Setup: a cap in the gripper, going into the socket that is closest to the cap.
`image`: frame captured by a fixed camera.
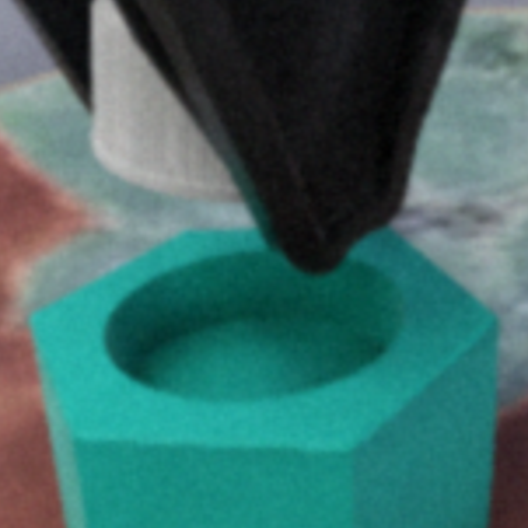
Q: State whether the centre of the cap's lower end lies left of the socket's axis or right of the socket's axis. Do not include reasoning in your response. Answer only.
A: Right
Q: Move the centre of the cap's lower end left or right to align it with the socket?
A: Left
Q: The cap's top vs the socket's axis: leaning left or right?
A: Right
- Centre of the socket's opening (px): x=253, y=316
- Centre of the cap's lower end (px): x=250, y=140
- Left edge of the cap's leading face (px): x=93, y=141
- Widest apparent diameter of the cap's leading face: 315 px
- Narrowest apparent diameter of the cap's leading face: 113 px
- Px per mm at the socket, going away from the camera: 4.8
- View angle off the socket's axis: 61°
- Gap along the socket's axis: 18.4 mm
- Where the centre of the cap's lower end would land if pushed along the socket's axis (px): x=267, y=312
